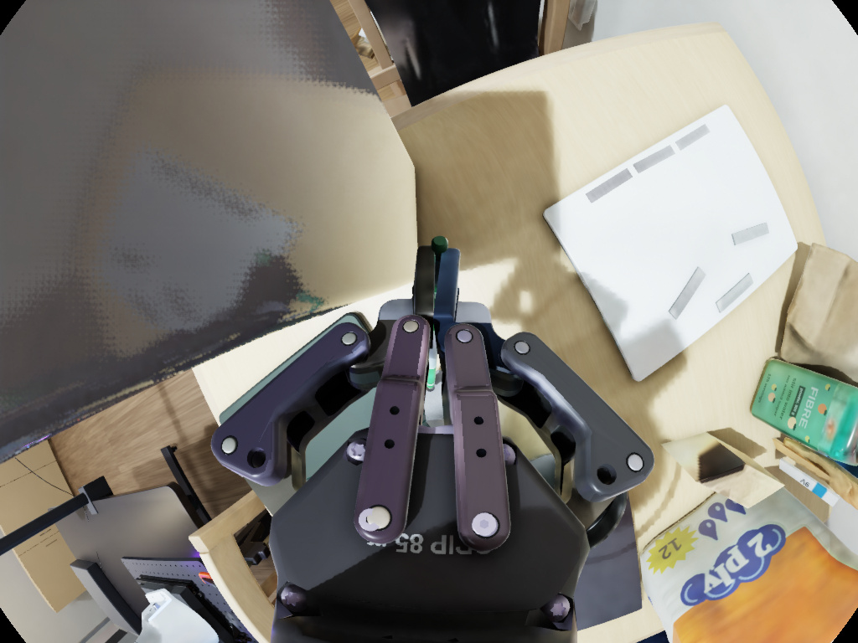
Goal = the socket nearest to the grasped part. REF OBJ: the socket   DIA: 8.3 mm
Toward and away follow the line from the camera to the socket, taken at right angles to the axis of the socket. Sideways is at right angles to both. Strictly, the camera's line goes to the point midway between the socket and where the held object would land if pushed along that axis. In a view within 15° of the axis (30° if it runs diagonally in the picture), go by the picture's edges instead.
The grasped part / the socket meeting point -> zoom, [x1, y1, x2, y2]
[390, 330, 490, 430]
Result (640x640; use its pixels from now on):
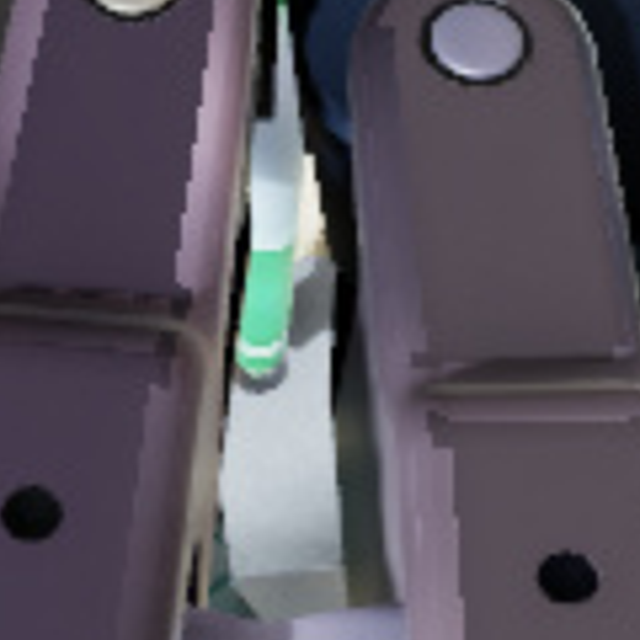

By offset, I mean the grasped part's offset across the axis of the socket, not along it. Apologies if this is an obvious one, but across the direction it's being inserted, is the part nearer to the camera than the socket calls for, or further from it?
nearer

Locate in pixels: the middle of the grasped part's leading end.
(256, 371)

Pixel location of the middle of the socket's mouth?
(258, 364)

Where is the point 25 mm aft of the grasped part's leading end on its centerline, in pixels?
(260, 312)

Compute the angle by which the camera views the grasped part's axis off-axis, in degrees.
17°

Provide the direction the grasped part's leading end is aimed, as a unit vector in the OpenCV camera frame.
[-0.02, 0.47, 0.88]

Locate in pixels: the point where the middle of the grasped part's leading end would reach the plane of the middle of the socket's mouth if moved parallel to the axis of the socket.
(259, 377)

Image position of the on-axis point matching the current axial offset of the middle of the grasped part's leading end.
(256, 358)
